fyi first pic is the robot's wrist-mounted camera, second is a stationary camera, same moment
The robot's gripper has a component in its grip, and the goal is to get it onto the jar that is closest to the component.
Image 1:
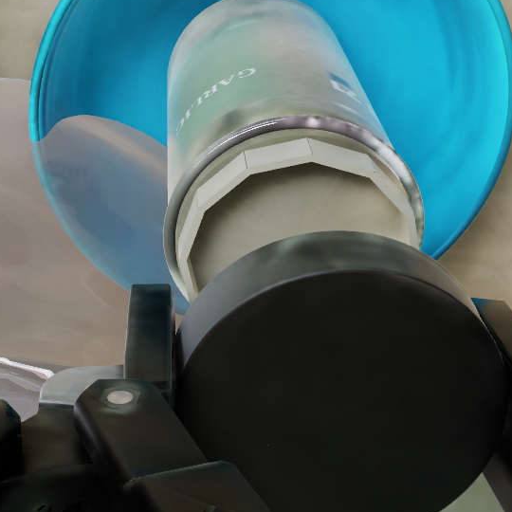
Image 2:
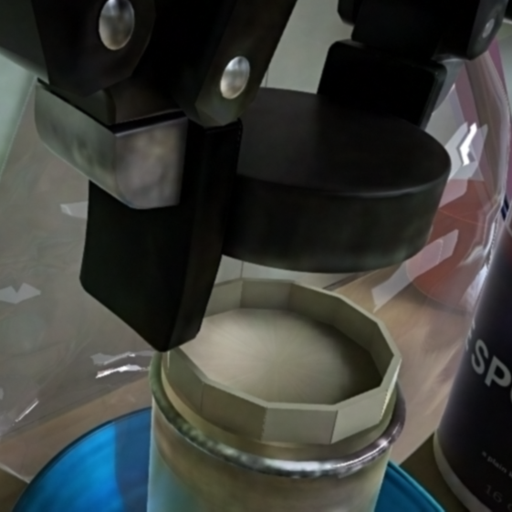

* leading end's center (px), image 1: (325, 371)
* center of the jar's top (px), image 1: (299, 264)
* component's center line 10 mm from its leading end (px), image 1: (336, 408)
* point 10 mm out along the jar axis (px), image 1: (306, 293)
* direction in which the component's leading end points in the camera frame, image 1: [0.03, -0.41, 0.91]
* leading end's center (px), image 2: (280, 196)
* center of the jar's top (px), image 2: (281, 333)
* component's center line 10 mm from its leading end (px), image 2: (291, 142)
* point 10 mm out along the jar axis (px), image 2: (288, 288)
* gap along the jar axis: 0.0272 m
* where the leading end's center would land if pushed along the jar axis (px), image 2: (261, 327)
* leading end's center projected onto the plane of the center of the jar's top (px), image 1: (303, 282)
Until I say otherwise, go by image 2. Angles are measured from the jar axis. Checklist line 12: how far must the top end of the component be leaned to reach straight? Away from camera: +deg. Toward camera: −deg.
3°
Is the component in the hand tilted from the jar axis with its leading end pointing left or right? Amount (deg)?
left, 3°
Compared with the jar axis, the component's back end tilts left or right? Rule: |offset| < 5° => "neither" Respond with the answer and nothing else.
neither
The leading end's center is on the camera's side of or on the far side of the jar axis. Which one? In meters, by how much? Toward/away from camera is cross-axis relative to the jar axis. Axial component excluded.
far side, 0.0010 m
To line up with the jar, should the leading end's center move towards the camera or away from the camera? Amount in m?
towards, 0.0010 m
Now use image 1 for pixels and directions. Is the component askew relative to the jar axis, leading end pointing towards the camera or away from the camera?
away
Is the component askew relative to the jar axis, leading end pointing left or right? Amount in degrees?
left, 2°
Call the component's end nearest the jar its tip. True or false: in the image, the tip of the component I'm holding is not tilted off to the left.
False
